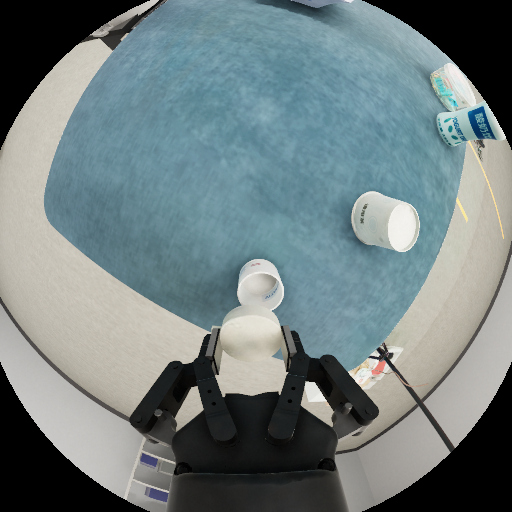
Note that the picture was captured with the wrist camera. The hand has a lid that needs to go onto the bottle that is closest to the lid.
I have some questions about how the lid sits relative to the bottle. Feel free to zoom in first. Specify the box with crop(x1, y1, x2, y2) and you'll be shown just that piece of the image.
crop(160, 230, 300, 370)
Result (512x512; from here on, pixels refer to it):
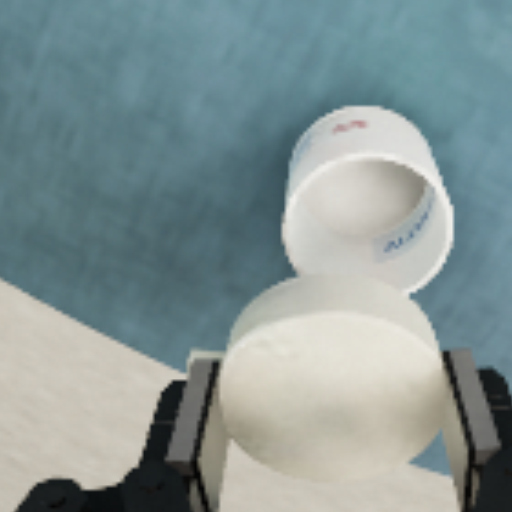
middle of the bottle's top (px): (368, 232)
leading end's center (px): (332, 359)
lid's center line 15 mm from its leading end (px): (333, 397)
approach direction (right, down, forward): [-0.03, -0.26, 0.96]
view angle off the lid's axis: 38 deg
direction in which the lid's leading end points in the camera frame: [-0.03, -0.28, 0.96]
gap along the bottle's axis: 32 mm
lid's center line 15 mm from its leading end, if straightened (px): (333, 396)
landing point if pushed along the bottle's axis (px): (331, 294)
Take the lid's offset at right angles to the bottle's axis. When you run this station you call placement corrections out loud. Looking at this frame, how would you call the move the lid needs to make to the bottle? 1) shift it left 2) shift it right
2
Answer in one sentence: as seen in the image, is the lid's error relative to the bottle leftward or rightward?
Its error is leftward.
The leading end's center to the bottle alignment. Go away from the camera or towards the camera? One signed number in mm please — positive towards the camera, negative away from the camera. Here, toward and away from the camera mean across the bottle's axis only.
20
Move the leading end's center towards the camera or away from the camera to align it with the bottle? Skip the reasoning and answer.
towards
